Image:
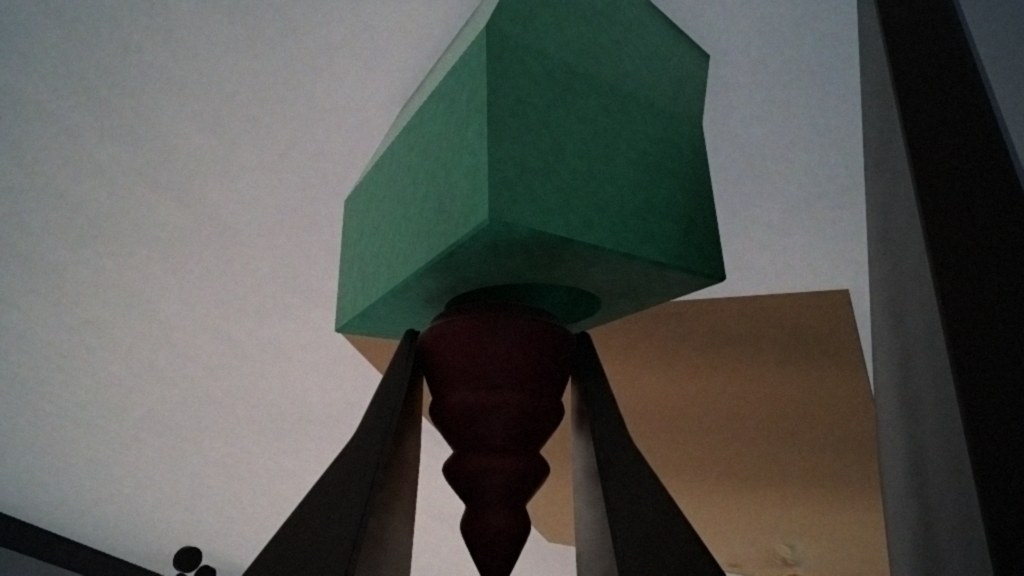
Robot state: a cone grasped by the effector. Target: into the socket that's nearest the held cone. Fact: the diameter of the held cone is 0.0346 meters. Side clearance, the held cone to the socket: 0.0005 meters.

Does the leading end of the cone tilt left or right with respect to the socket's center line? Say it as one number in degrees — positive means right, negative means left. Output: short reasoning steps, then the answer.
Leading end at [497, 322]
30 mm back along its center line: [496, 464]
If it were straight, that would be at [500, 465]
The difference has a component of 3.8 px left
At about 5.02 px/mm, that's 3.8 / 5.02 = 0.8 mm
Its back end leans asin(0.8 / 30) = 2° that way, so its leading end points right
=> 2

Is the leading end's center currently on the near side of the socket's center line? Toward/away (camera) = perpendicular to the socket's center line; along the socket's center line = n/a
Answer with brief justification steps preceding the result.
Leading end at [497, 322], socket at [523, 309]
Gap along the axis ≈ 4.0 mm
Pushed straight in, it lands at [497, 304]
Its miss has a component of 5.3 px to the near side
Scale that way ≈ 1.33 px/mm
Offset = 5.3 / 1.33 = 4.0 mm
=> Yes

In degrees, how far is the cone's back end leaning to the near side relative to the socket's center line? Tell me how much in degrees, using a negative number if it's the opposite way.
5
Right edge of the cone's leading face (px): [565, 322]
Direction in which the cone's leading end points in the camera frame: [0.00, -0.91, 0.40]
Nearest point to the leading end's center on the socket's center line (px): [523, 326]
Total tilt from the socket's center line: 5°
